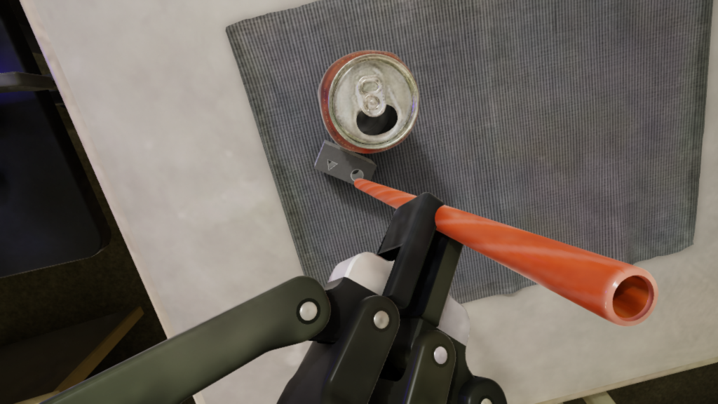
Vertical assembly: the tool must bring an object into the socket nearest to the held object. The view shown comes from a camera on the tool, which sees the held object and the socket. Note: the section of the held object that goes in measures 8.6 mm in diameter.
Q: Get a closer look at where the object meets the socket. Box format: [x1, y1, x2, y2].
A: [310, 140, 410, 240]
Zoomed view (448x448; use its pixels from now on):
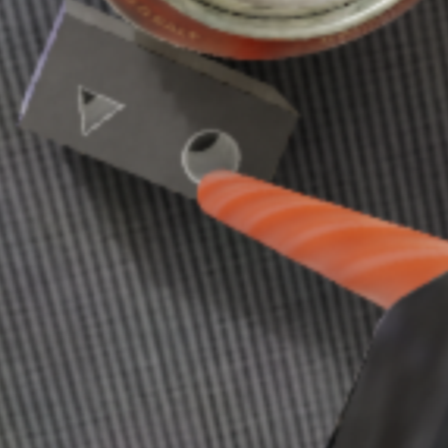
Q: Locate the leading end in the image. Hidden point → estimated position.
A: (220, 193)
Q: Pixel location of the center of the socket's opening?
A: (211, 158)
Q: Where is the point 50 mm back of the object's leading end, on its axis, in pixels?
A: (276, 217)
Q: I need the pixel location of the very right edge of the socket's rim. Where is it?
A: (236, 157)
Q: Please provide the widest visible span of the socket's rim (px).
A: 52 px
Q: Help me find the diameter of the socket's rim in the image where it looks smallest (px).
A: 51 px
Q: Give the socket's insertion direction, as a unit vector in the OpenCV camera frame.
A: [-0.09, -0.26, 0.96]
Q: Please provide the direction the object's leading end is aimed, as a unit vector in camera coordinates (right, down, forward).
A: [-0.16, -0.12, 0.98]
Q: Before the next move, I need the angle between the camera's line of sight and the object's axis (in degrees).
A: 10°
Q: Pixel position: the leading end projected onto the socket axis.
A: (223, 184)
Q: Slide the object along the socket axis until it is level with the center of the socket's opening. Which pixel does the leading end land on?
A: (208, 166)
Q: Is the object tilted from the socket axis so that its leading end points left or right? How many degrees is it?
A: Left, 4°
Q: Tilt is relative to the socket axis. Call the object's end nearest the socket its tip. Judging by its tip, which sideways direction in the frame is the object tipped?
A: Left
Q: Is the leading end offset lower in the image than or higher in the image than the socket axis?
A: Lower
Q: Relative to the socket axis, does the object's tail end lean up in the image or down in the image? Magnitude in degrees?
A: Up, 8°
